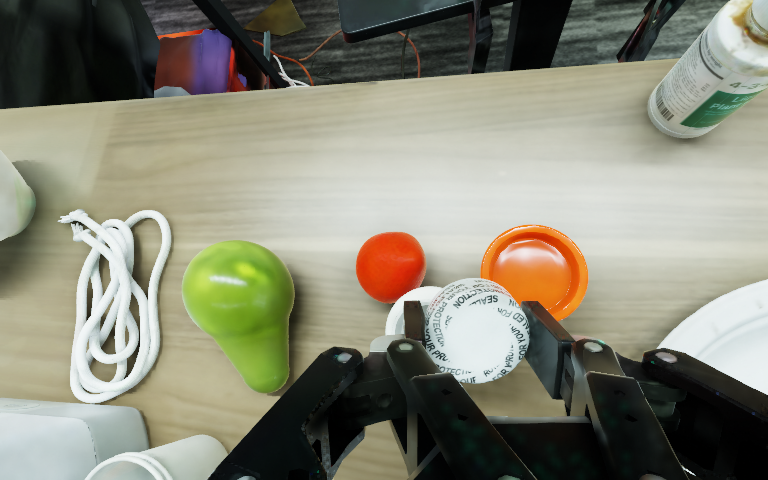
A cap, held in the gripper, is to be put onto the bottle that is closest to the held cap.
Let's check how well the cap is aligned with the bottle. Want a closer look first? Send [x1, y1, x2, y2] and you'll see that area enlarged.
[340, 130, 640, 430]
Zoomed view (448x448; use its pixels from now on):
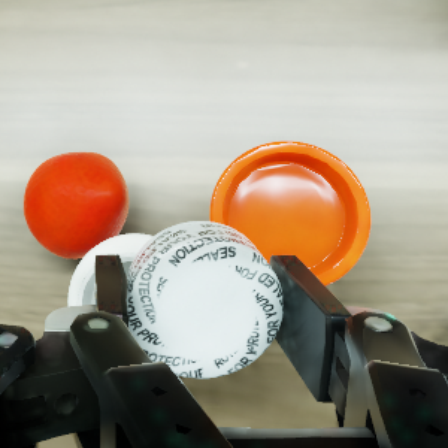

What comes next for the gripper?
Swing the cap's back end 8° to the left and 26° toward the top of the picture, pivoting on its leading end. Shift the cap 19.9 mm to the left and 6.9 mm toward the bottom of the picture. Then push it straight on.

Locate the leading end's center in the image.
[196, 283]

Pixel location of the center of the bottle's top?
[128, 305]

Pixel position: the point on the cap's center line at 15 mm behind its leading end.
[206, 309]

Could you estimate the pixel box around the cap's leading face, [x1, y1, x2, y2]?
[128, 219, 264, 342]

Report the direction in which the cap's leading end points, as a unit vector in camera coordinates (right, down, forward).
[0.04, -0.27, 0.96]

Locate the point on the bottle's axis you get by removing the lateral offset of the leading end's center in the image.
[125, 307]

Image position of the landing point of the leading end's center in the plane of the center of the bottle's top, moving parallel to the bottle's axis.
[195, 282]
